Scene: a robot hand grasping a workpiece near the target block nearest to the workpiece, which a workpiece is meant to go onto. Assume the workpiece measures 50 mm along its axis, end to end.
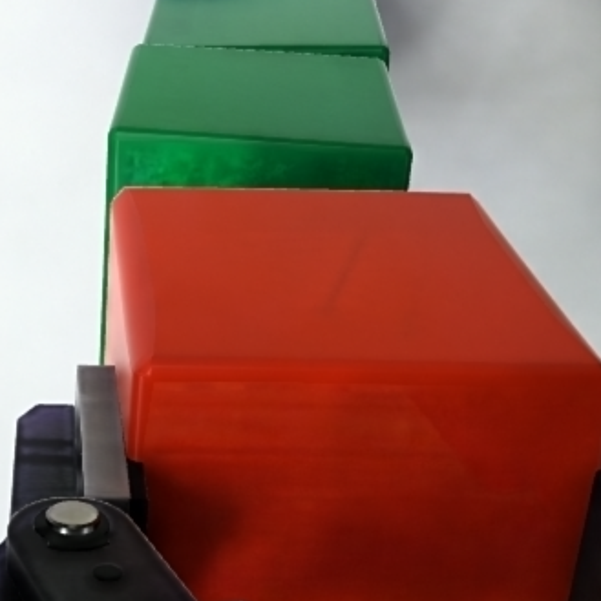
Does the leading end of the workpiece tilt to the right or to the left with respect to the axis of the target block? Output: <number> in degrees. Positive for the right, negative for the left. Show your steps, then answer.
Leading end at (280, 348)
50 mm back along its center line: (355, 569)
If it were straight, that would be at (289, 576)
The difference has a component of 67.0 px to the right
At about 9.48 px/mm, that's 67.0 / 9.48 = 7.1 mm
Its rear end leans asin(7.1 / 50) = 8° that way, so its leading end points to the left
Answer: -8
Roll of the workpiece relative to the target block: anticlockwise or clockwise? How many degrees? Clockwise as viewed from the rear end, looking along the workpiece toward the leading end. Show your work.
Across its leading end, its midline runs from (104, 346) to (454, 351)
Matched to the target block, that would run from (104, 346) to (454, 351)
So it's rolled about 0°
Answer: 0°
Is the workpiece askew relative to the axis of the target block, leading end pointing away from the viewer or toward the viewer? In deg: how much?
Away, 1°
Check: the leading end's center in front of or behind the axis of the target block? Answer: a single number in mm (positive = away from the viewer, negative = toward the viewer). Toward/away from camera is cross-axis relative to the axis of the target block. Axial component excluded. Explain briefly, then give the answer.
Leading end at (280, 348), target block at (247, 277)
Gap along the axis ≈ 35.9 mm
Pushed straight on, it lands at (276, 243)
Its miss has a component of 33.7 px toward the viewer
Scale that way ≈ 5.4 px/mm
Offset = 33.7 / 5.4 = 6.2 mm
Answer: -6.2
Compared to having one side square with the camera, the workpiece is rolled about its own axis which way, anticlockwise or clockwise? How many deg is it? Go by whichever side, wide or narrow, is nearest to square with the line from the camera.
Clockwise, 22°
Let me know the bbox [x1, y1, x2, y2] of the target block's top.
[98, 128, 415, 415]
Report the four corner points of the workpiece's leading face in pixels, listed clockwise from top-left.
(111, 182), (480, 188), (431, 498), (98, 493)
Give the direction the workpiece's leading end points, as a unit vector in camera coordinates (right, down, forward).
[-0.01, -0.39, 0.92]
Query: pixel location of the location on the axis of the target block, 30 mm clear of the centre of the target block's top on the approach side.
(247, 366)
